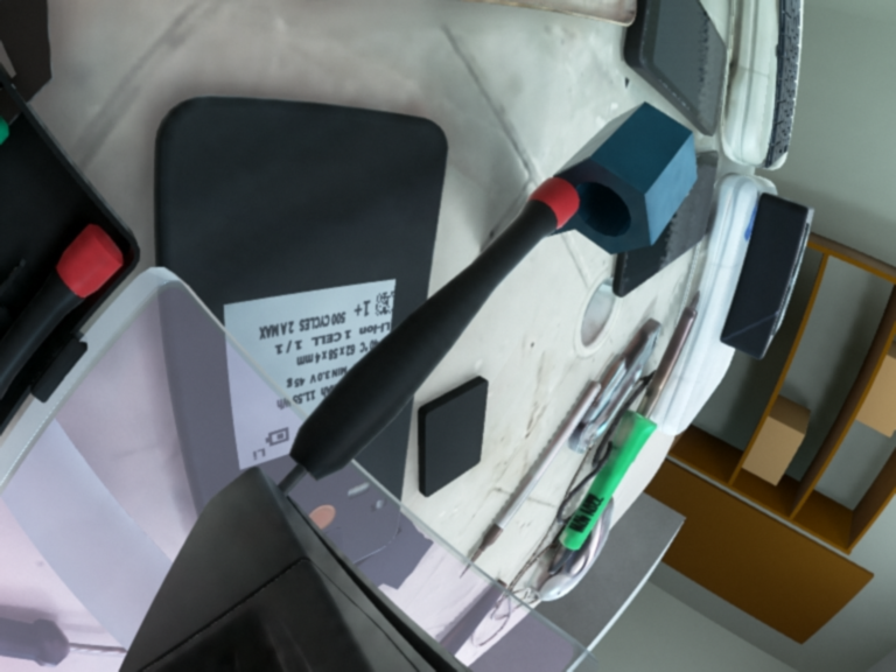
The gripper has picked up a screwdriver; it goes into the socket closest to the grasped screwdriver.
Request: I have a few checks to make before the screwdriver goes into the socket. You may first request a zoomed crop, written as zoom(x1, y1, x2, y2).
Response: zoom(480, 90, 690, 300)
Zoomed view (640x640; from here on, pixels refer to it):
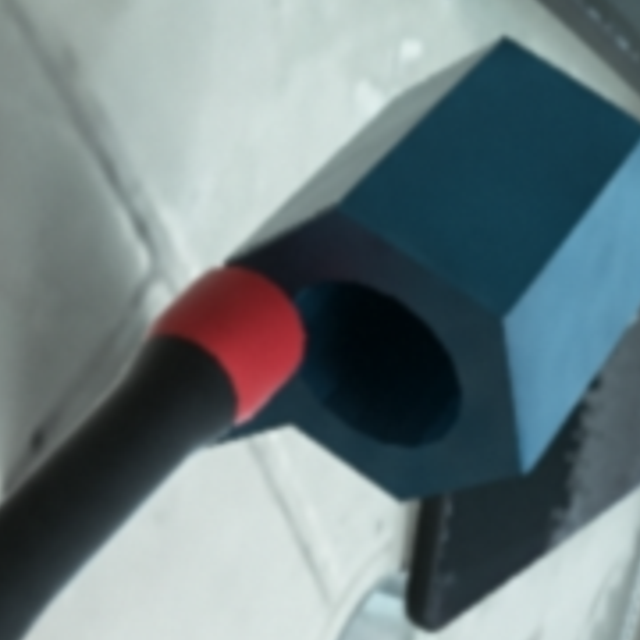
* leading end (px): (248, 320)
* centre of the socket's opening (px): (371, 366)
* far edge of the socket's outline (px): (327, 410)
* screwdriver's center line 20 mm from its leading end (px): (121, 452)
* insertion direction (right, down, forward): [0.65, -0.70, 0.28]
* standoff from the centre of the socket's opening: 2.1 mm
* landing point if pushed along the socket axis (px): (262, 306)
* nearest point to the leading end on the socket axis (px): (358, 381)
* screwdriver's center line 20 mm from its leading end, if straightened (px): (98, 476)
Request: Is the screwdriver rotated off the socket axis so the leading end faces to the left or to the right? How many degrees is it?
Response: 1° left
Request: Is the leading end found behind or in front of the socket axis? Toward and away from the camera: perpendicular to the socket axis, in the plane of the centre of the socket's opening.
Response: behind
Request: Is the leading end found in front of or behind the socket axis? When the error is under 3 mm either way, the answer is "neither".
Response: behind
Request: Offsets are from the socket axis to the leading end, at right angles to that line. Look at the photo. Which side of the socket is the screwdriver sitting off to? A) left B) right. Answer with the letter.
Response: A
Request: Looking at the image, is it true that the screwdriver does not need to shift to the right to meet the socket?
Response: No
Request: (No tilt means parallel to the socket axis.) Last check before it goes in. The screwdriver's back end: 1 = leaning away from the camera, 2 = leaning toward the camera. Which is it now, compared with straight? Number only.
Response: 2
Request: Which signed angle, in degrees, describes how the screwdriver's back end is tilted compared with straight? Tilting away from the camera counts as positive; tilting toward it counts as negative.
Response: -12°
